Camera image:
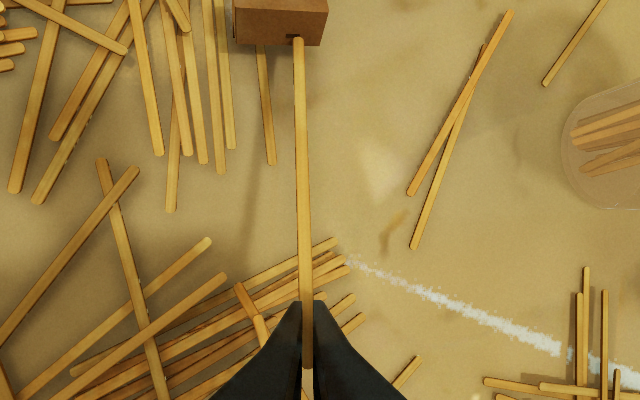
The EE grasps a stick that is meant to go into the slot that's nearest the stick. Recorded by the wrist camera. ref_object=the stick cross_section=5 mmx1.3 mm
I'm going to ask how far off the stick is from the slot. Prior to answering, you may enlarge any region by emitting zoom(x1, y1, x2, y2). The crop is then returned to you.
zoom(250, 0, 350, 100)
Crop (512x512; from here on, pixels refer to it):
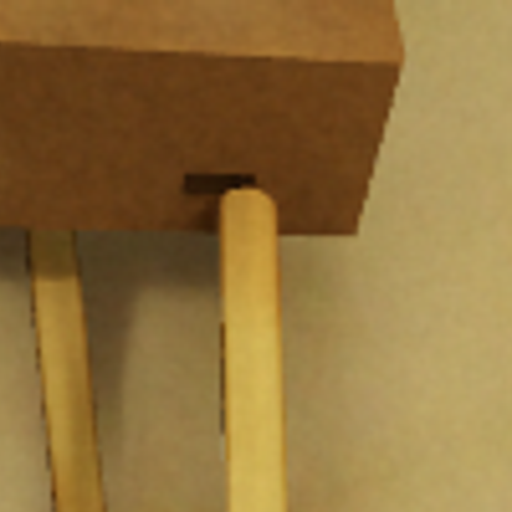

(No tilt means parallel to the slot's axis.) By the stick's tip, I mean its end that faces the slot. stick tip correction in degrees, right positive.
-6

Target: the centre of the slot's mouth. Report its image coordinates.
(217, 185)

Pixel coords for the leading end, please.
(246, 194)

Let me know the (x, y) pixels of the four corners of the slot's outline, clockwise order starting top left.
(183, 172), (255, 175), (250, 197), (180, 195)

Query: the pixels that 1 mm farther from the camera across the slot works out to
8.9

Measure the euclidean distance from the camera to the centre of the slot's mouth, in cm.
16.9 cm

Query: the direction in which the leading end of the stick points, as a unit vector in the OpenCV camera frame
[-0.04, -0.95, 0.32]

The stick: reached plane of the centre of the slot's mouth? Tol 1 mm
Yes

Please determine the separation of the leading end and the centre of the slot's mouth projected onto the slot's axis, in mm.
0.8 mm

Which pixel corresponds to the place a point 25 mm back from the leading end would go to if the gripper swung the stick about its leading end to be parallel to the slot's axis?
(288, 436)

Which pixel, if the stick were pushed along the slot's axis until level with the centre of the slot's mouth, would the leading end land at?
(245, 187)
